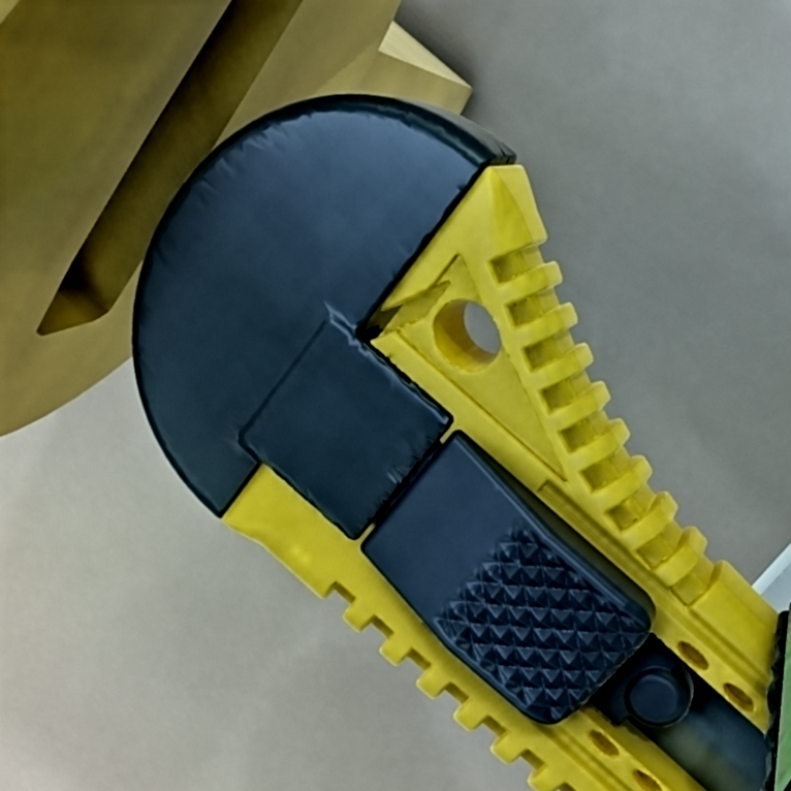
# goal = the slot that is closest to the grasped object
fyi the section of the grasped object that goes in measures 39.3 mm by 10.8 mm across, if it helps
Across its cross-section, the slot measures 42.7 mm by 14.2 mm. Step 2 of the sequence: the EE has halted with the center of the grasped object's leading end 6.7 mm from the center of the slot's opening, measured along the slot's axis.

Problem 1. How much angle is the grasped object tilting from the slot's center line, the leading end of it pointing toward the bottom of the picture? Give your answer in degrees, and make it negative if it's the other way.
-1

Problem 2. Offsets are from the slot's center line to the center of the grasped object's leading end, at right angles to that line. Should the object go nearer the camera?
No

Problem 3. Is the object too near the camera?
Yes

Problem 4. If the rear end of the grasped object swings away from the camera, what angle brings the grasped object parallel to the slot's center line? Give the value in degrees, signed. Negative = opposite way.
+1

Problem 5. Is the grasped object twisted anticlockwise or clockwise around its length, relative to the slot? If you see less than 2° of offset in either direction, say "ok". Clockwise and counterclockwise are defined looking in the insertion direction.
ok

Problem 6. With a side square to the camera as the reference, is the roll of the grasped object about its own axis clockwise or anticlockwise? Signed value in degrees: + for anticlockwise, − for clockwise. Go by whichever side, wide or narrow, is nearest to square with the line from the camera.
+20

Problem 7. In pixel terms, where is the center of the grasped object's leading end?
(194, 194)

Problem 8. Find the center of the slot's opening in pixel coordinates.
(178, 148)

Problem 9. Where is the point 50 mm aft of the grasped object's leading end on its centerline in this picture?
(643, 590)

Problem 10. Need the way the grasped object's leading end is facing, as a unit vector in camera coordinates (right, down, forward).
[-0.75, -0.66, 0.00]

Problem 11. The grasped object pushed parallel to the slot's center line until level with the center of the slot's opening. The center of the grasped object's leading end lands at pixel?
(131, 142)

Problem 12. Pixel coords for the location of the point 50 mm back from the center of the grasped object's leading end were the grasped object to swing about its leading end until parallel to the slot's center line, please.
(651, 579)
